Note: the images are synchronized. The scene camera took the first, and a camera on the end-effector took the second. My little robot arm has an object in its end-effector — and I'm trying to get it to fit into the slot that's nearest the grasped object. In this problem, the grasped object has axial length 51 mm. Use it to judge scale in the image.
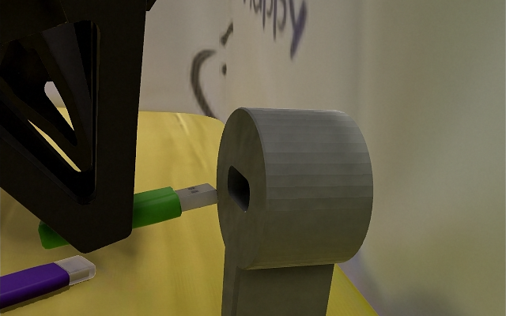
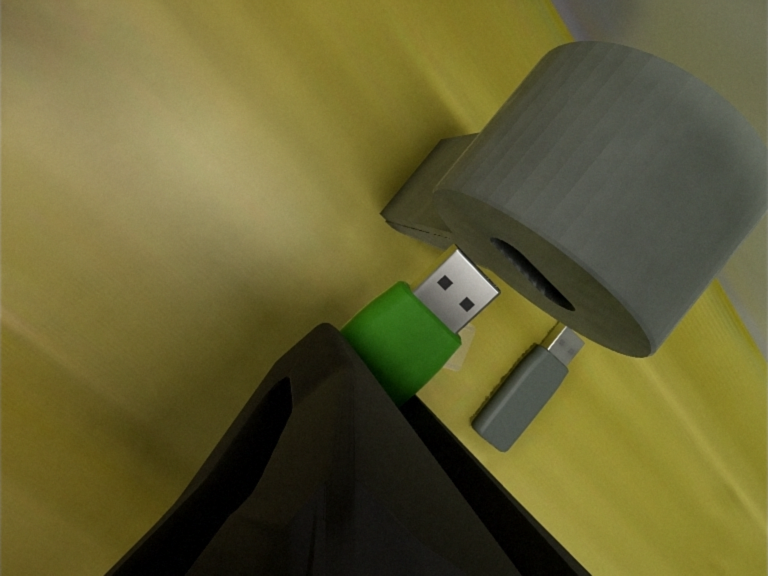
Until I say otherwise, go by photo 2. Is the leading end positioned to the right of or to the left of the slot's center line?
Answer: left
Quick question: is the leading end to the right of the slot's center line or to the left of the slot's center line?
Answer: left
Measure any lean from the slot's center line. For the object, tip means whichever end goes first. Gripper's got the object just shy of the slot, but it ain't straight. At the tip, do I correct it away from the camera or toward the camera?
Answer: Away
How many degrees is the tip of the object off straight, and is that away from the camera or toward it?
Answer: 10.7°, toward the camera
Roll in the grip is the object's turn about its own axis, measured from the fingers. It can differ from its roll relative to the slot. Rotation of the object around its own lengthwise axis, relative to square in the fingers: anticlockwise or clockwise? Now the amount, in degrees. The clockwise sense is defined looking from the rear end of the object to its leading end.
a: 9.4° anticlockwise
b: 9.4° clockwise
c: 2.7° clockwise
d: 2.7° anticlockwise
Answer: a
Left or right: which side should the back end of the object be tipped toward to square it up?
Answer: Right
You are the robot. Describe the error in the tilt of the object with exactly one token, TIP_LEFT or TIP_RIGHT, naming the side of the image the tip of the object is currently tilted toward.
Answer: TIP_RIGHT
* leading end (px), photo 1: (213, 192)
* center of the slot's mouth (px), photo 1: (238, 187)
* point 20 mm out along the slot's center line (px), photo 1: (170, 189)
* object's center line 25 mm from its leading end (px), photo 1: (131, 211)
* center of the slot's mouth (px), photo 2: (532, 275)
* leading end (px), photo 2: (478, 267)
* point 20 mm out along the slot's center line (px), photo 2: (462, 361)
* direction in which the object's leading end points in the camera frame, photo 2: [0.71, -0.68, -0.17]
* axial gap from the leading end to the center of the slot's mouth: 5.1 mm
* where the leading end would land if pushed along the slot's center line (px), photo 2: (495, 245)
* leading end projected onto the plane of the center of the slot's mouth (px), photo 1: (229, 192)
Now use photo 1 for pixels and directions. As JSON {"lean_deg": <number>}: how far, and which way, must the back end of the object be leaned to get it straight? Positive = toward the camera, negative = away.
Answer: {"lean_deg": 5.8}
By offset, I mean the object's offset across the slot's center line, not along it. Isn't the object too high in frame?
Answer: No
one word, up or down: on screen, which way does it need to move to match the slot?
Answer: up
